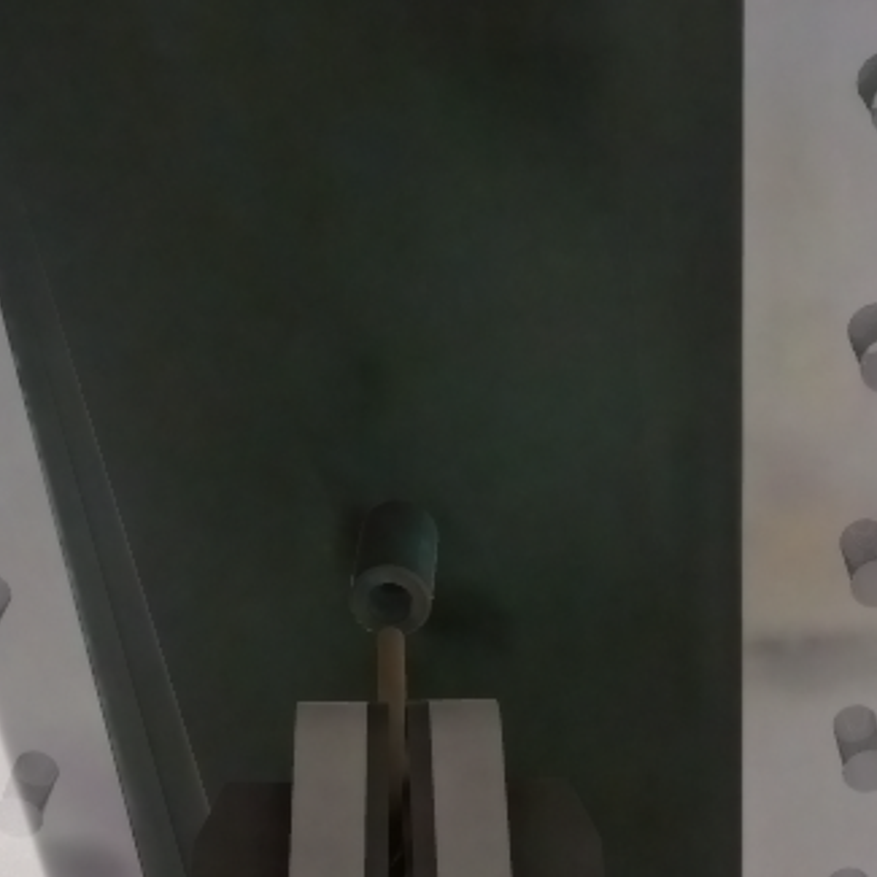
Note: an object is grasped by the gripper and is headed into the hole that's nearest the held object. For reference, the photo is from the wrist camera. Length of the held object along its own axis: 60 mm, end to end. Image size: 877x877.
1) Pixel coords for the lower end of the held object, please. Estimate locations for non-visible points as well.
[390, 636]
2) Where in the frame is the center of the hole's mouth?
[389, 603]
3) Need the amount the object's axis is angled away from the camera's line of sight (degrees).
32
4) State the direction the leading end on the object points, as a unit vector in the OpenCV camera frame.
[-0.08, -0.57, 0.82]
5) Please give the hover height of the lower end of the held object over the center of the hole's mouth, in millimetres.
3.5
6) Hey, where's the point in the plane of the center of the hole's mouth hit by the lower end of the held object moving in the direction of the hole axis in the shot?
[392, 617]
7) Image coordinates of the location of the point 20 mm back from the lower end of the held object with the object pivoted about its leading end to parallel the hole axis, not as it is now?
[374, 758]
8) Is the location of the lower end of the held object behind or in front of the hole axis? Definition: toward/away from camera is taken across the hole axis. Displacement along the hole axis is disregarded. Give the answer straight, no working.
behind
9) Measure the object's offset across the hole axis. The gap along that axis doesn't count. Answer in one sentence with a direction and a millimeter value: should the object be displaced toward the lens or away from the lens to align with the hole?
It should be displaced 1.5 mm toward the lens.
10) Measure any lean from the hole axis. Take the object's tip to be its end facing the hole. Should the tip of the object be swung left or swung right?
It should be swung right.
